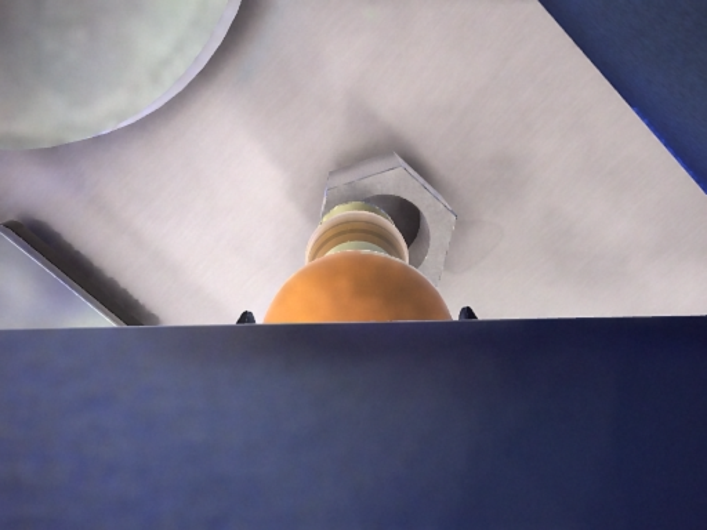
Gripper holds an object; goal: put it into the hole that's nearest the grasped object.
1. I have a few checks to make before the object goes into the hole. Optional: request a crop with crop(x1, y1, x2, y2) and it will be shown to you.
crop(220, 150, 470, 400)
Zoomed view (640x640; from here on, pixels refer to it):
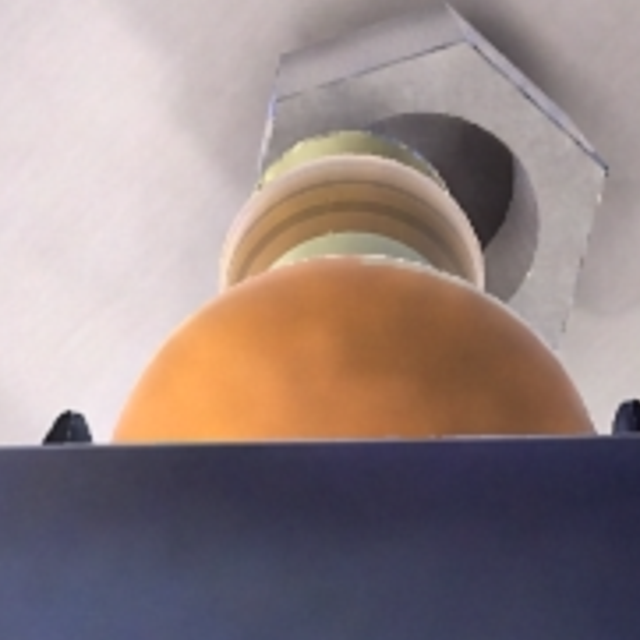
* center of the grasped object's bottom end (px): (350, 234)
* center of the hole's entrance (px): (421, 229)
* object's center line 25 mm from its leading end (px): (351, 292)
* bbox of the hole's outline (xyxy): [302, 112, 539, 340]
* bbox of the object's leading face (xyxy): [245, 131, 456, 333]
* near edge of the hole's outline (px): (403, 113)
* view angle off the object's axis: 17°
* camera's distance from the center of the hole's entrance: 22.1 cm
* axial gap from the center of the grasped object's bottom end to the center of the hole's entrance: 7.5 mm
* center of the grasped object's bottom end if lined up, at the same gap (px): (424, 243)
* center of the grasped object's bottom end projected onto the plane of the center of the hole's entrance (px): (349, 220)

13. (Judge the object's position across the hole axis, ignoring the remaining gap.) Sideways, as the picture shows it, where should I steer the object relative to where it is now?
Further right

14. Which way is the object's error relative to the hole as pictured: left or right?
Left

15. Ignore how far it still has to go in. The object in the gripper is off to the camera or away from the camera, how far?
To the camera, 3.1 mm.

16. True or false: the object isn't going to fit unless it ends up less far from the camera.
False

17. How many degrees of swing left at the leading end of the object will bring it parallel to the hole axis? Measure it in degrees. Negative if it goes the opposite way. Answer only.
1
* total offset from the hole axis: 10.5 mm
